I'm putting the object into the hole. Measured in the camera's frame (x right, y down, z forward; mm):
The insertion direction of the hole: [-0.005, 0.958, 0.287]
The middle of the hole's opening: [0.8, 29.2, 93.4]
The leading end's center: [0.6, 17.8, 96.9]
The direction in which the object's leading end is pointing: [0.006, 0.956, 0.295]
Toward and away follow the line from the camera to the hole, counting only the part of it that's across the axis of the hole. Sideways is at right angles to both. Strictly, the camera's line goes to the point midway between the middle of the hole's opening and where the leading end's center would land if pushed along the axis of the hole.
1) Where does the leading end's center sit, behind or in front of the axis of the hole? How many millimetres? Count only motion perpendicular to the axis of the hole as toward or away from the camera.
Behind, 7 mm

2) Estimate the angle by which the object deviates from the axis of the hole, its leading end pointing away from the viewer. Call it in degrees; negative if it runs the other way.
0

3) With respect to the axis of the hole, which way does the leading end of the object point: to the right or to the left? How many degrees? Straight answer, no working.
Right, 1 degree

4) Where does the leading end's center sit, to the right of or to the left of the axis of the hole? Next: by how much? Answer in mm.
0 mm
